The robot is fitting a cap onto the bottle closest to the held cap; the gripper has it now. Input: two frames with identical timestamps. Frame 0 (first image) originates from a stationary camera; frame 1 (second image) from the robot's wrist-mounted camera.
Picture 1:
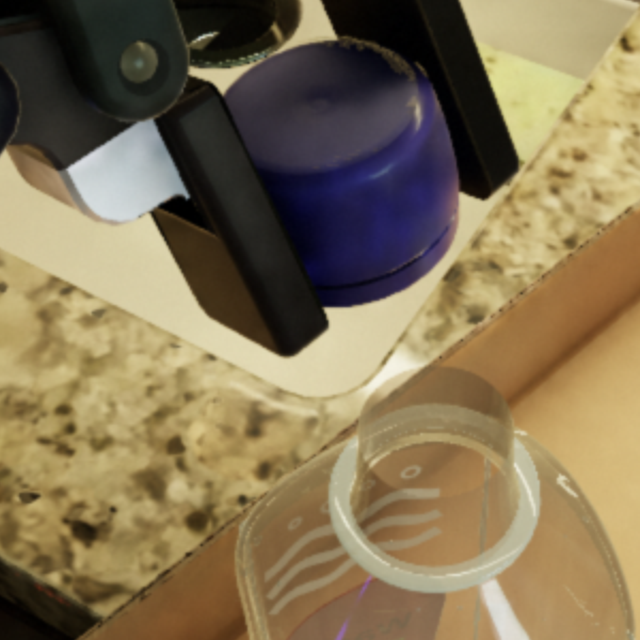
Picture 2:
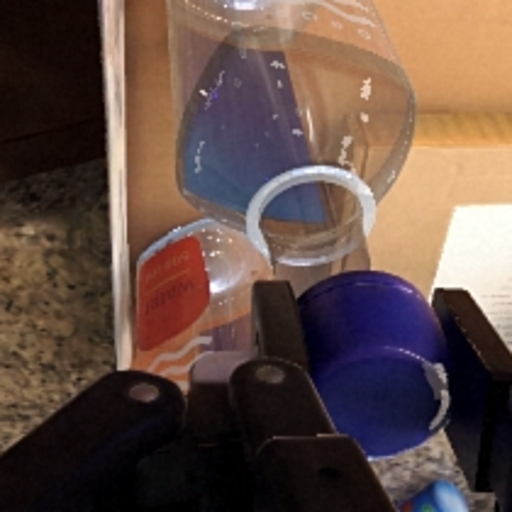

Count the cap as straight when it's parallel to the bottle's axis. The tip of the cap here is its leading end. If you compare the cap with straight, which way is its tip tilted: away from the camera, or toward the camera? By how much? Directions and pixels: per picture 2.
Away from the camera, 9 degrees
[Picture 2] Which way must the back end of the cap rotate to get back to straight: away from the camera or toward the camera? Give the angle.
Away from the camera, 9°
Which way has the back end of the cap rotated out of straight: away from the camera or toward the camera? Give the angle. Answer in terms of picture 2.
Toward the camera, 9°
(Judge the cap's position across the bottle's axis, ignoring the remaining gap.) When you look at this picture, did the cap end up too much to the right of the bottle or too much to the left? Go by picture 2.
right
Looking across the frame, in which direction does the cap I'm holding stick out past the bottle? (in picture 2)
To the right.
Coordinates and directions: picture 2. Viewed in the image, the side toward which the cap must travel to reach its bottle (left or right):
Left
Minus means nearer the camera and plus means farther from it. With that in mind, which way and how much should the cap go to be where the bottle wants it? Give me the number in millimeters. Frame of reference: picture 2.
+15.6 mm
